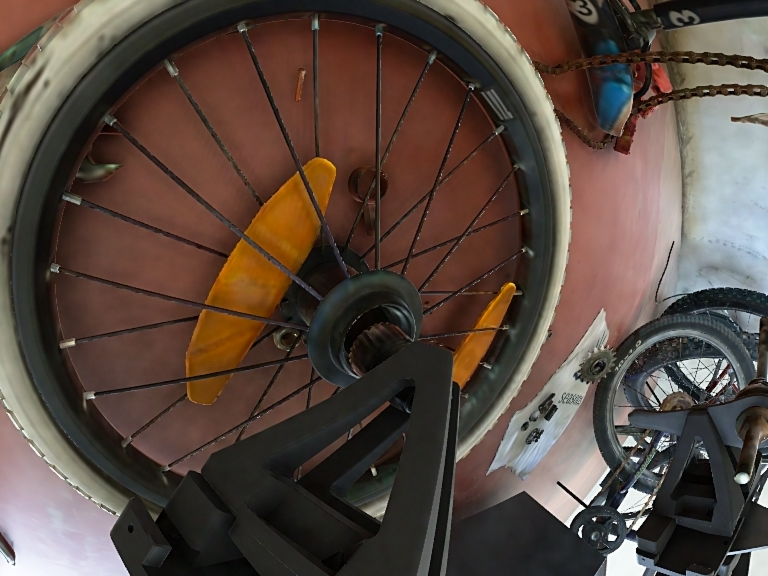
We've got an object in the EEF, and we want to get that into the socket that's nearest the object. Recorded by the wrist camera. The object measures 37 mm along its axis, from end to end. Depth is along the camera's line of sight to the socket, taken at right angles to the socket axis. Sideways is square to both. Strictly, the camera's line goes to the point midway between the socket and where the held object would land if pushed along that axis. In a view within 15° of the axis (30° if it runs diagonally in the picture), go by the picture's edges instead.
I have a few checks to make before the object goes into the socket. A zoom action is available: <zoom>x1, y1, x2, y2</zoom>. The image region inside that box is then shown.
<zoom>260, 280, 430, 450</zoom>
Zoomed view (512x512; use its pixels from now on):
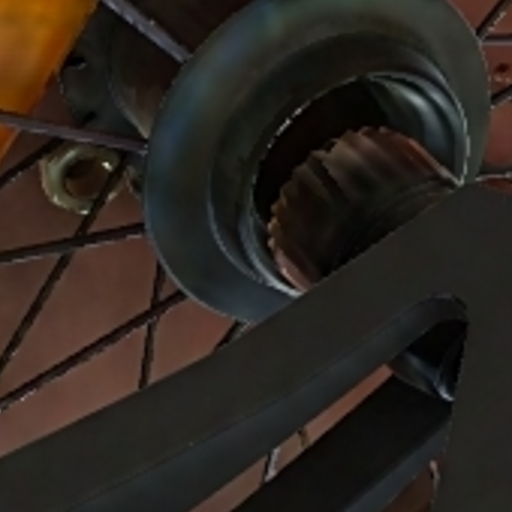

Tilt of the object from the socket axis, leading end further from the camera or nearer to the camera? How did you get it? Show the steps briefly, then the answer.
Leading end at (337, 196)
10 mm back along its center line: (384, 241)
If it were straight, that would be at (376, 234)
The difference has a component of 11.2 px further from the camera
At about 5.69 px/mm, that's 11.2 / 5.69 = 2.0 mm
Its back end leans asin(2.0 / 10) = 12° that way, so its leading end points nearer to the camera
Final answer: nearer

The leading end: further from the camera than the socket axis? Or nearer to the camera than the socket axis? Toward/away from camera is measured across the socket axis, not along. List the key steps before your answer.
Leading end at (337, 196), socket at (361, 187)
Gap along the axis ≈ 8.1 mm
Pushed straight in, it lands at (308, 169)
Its miss has a component of 51.0 px nearer to the camera
Scale that way ≈ 5.41 px/mm
Offset = 51.0 / 5.41 = 9.4 mm
Final answer: nearer
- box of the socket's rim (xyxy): [252, 77, 459, 289]
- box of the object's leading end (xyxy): [263, 121, 406, 266]
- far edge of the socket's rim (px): (420, 244)
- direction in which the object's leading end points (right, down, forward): [-0.60, -0.45, 0.66]
